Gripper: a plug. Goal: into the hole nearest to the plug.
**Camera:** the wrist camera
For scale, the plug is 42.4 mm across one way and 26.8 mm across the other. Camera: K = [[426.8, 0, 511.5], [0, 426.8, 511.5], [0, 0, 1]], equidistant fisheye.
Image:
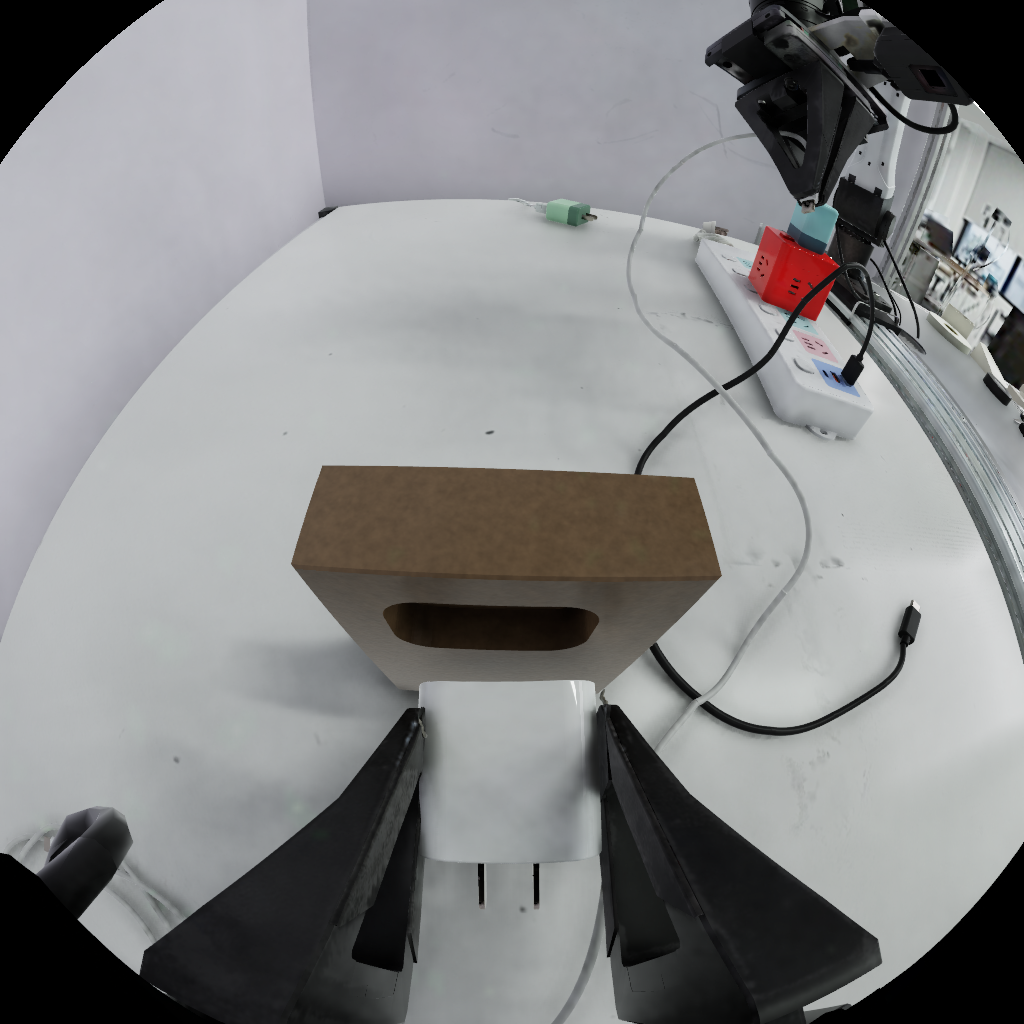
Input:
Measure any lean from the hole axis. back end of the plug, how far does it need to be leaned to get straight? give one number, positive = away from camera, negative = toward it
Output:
-3°
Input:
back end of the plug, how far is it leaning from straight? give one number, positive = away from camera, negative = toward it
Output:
+3°
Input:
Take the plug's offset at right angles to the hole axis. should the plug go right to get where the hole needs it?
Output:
no
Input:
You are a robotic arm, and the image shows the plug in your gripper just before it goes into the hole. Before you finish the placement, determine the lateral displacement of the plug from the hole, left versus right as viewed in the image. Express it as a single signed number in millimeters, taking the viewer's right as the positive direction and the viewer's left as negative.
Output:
+4 mm
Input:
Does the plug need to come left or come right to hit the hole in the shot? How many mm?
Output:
Left, 4 mm
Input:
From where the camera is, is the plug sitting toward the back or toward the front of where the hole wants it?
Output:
back
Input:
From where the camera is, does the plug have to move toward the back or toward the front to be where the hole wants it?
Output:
front
